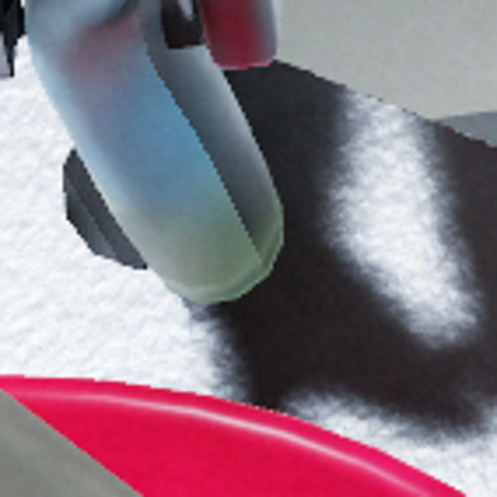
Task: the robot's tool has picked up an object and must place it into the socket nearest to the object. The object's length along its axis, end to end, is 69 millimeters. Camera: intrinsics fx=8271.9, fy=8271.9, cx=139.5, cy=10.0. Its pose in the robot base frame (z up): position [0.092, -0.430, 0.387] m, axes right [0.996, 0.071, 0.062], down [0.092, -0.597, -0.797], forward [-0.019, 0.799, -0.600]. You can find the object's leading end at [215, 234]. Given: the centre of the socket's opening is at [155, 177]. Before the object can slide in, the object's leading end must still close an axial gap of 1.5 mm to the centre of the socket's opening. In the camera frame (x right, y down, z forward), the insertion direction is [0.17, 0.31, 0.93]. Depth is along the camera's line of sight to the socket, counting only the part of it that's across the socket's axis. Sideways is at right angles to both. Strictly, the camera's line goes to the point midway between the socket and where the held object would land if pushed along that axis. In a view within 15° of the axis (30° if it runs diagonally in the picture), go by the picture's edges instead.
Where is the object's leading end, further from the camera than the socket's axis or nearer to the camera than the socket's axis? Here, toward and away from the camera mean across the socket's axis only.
Nearer

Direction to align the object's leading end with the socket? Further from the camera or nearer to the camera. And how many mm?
Further, 6 mm

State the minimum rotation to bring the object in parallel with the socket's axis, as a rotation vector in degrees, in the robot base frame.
[-2, -1, -2]

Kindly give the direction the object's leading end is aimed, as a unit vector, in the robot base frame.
[0.15, 0.61, -0.78]

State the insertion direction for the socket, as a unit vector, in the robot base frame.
[0.18, 0.57, -0.80]

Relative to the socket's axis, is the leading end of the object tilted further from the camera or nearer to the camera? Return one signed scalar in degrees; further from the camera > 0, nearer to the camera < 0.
+3.2

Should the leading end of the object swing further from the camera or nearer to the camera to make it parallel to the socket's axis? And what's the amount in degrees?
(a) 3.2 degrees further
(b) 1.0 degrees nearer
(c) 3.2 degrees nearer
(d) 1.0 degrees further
c

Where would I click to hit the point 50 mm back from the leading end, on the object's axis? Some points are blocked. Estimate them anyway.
[106, 32]

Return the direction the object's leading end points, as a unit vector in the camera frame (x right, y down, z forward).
[0.14, 0.27, 0.95]

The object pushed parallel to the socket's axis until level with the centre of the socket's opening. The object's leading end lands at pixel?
[218, 241]
